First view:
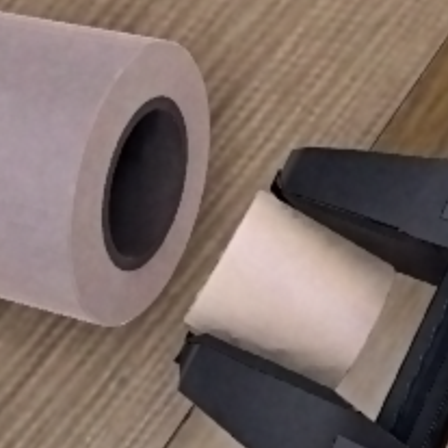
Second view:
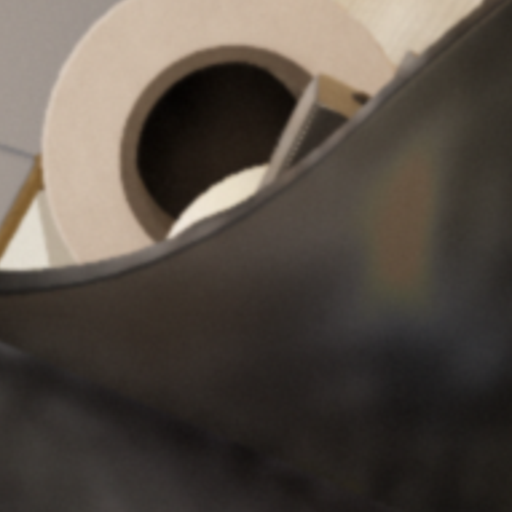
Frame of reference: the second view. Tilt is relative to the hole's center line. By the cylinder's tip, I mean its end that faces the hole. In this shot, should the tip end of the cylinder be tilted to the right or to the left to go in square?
It should be tilted to the right.

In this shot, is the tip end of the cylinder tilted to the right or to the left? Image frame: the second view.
It's tilted to the left.

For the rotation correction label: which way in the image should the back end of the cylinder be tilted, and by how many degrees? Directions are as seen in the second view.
Left, 17°

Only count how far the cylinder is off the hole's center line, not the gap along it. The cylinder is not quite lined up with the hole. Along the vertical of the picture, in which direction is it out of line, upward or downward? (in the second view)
Downward

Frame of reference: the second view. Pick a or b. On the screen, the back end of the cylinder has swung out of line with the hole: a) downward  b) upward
a

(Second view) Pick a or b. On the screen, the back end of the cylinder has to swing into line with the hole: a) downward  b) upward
b

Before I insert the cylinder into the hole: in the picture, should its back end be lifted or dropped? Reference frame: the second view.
Lifted
